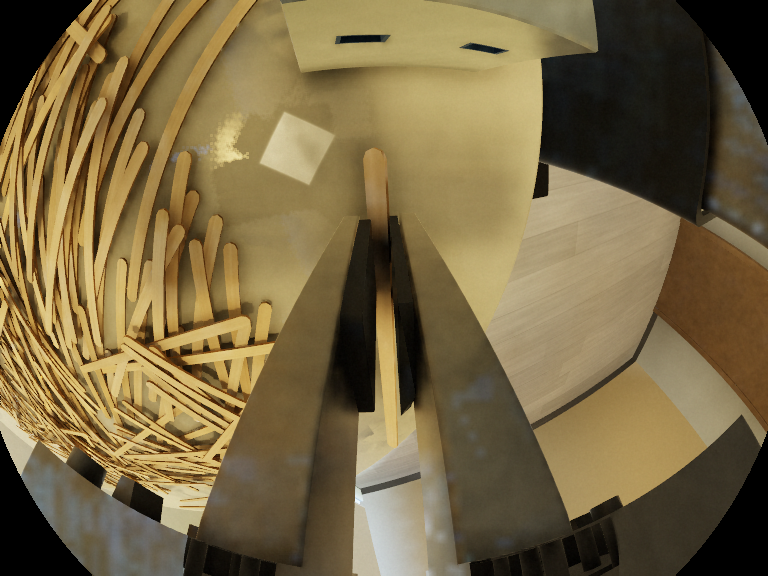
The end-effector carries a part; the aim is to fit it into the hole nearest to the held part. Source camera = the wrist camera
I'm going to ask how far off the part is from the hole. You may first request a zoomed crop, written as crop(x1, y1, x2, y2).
crop(220, 0, 530, 310)
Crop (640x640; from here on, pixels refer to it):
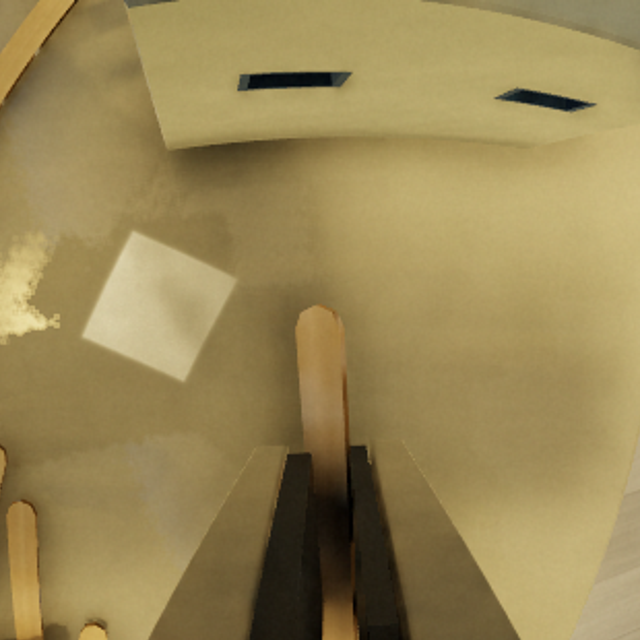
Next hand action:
Turn the part 38° clockwise, as seen from its rear end. Then push it straight in.
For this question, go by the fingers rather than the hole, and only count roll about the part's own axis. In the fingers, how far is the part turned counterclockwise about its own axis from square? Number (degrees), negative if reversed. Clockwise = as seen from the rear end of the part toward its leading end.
27
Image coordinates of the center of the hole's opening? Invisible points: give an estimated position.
[293, 80]
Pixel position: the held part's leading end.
[318, 304]
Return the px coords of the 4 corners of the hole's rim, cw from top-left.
[250, 75], [342, 72], [332, 86], [246, 89]
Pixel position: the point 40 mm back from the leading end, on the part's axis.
[336, 602]
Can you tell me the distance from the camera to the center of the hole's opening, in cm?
7.1 cm
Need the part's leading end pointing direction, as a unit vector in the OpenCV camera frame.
[-0.05, -0.85, -0.53]
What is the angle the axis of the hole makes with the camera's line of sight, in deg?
72°
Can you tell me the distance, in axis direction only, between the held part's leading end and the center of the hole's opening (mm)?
27 mm
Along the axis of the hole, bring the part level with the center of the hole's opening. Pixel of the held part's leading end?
[302, 81]
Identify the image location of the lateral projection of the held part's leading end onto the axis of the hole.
[309, 305]
